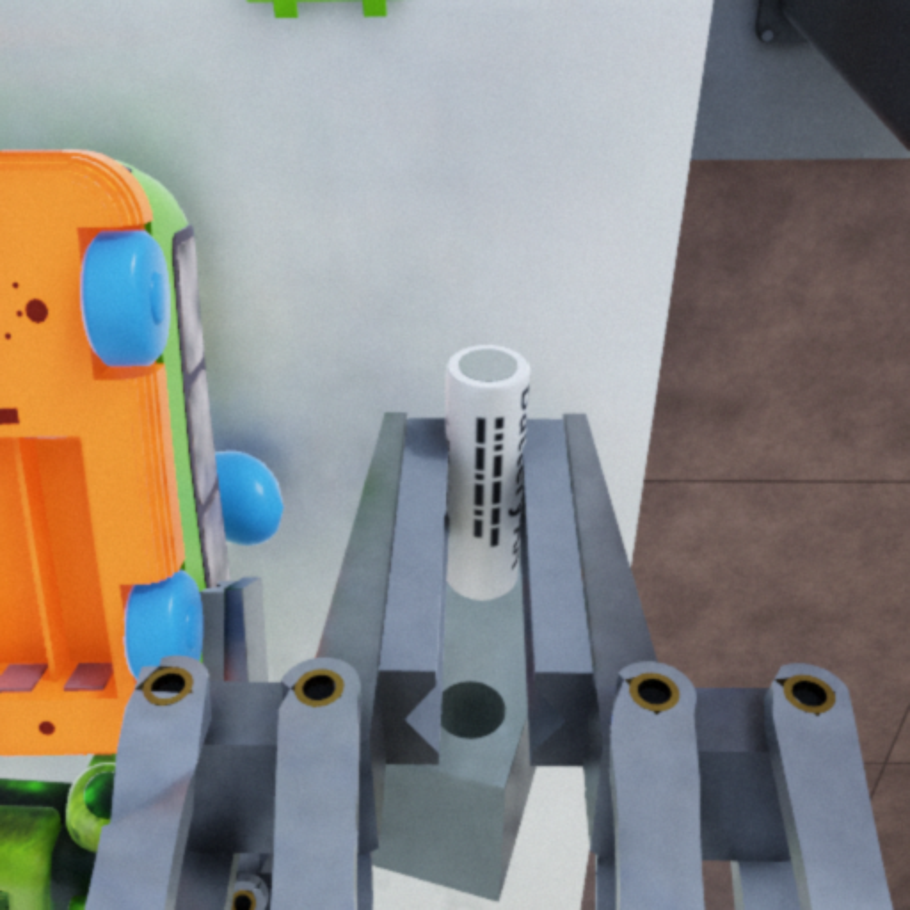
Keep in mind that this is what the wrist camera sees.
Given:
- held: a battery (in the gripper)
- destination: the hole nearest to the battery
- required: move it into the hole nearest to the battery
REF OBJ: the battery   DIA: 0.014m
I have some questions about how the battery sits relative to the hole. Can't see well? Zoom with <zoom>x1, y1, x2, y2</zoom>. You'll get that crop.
<zoom>250, 280, 780, 810</zoom>
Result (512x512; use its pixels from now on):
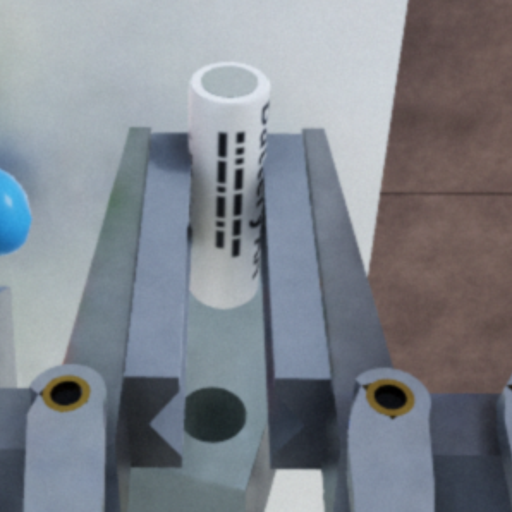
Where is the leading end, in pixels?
(223, 289)
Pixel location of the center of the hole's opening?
(212, 414)
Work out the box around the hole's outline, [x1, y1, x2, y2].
[178, 387, 246, 442]
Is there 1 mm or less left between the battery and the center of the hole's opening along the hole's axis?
No
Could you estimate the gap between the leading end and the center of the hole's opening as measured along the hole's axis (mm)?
34
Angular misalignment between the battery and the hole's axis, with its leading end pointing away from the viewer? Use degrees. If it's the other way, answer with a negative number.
0
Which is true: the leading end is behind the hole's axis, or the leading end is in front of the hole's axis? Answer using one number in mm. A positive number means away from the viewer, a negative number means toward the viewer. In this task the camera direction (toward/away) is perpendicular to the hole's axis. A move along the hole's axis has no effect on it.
5
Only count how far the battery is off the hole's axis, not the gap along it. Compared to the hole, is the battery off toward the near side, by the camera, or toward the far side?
Toward the far side, 5 mm.
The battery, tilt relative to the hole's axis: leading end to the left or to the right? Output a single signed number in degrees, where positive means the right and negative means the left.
0
